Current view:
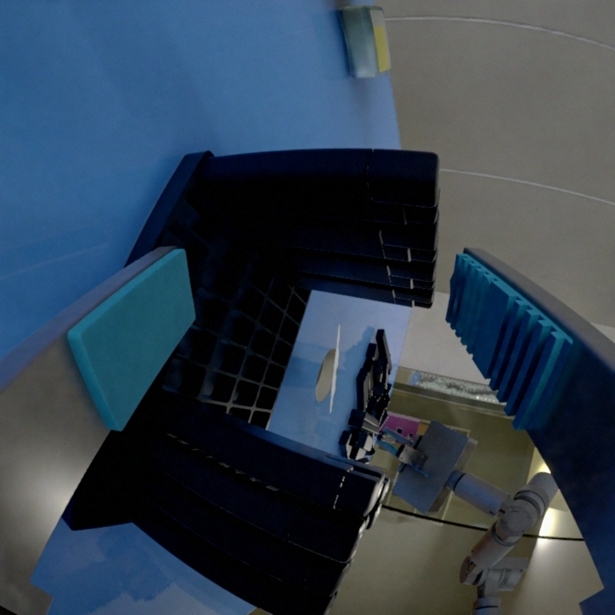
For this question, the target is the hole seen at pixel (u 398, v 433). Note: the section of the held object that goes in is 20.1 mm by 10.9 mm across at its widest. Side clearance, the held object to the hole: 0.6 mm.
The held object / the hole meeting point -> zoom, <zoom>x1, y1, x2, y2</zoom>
<zoom>360, 390, 460, 490</zoom>
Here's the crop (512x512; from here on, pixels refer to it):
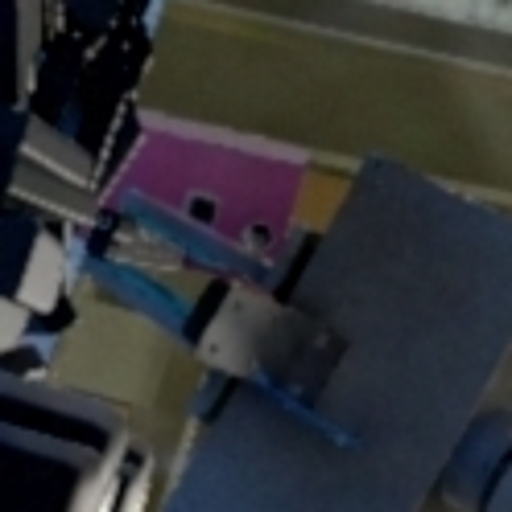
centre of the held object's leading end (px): [174, 247]
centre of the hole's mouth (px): [197, 222]
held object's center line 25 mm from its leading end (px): [152, 243]
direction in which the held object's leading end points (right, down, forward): [0.58, 0.41, 0.71]
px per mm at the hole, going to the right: 2.4
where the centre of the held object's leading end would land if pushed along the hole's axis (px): [175, 245]
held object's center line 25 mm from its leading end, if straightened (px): [166, 260]

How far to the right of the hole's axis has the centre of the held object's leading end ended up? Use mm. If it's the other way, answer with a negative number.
-8.9

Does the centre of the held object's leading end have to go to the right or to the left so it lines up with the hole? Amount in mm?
right, 8.9 mm

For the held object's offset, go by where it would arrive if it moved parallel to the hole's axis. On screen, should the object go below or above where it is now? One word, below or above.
above

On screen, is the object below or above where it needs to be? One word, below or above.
below

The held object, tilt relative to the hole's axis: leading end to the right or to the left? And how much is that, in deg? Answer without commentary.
right, 14.2°

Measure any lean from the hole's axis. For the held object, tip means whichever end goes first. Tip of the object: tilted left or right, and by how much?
Right by 14.2°

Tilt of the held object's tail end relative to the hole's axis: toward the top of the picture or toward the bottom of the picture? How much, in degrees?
up, 15.6°

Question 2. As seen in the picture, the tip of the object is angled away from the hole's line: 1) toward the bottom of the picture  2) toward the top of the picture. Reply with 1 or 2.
1
